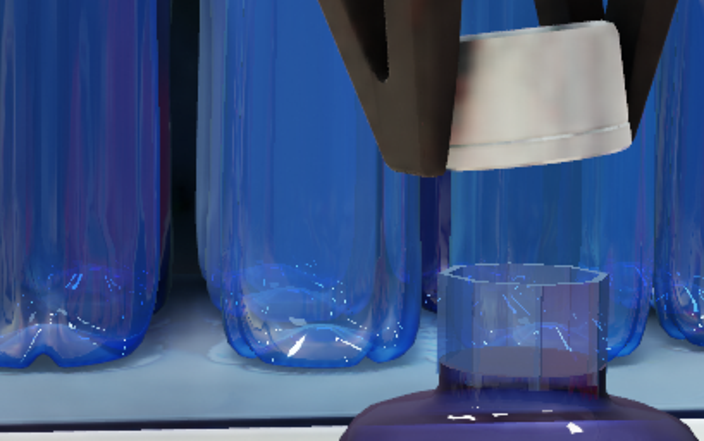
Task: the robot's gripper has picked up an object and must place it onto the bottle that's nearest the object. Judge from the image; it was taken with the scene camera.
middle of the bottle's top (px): (523, 273)
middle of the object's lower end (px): (527, 156)
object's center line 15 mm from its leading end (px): (517, 60)
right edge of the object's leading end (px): (631, 145)
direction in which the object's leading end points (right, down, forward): [0.11, 0.99, 0.07]
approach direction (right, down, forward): [-0.01, 1.00, 0.05]
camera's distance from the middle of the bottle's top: 24.0 cm
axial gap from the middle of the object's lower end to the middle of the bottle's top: 18.1 mm
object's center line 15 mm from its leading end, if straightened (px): (529, 59)
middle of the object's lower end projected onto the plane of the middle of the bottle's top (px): (525, 273)
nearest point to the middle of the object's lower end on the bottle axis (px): (526, 156)
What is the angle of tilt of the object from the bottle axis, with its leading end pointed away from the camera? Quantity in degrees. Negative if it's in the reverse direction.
2
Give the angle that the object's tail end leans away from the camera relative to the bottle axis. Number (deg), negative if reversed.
-2
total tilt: 7°
